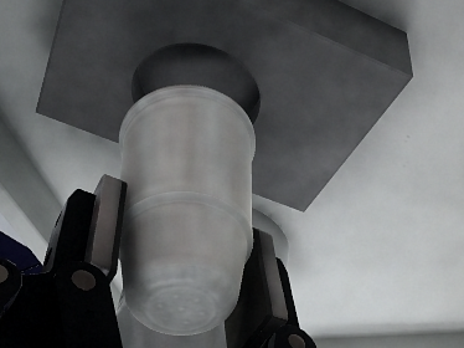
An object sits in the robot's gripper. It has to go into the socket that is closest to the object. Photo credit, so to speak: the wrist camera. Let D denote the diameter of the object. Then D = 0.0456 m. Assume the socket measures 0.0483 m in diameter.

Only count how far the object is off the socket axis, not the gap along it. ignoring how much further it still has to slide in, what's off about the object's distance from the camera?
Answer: it's too close
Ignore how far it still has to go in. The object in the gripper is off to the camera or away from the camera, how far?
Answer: To the camera, 3.3 mm.
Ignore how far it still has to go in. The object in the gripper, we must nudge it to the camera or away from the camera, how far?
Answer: Away from the camera, 3.3 mm.
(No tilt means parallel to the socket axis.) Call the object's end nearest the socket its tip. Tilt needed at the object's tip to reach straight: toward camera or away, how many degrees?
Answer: Toward, 8°
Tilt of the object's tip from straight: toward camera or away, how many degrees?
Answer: Away, 8°
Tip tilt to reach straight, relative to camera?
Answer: 8° toward the camera.
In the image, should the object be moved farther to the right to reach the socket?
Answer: No
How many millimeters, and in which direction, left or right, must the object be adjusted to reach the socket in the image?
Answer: 0.9 mm, left
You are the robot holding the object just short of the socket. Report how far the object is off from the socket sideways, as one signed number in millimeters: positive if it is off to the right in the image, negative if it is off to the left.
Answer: +0.9 mm
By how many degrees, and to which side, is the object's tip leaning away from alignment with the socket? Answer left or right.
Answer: 6 degrees, left
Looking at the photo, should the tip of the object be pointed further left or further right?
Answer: It should be pointed further right.
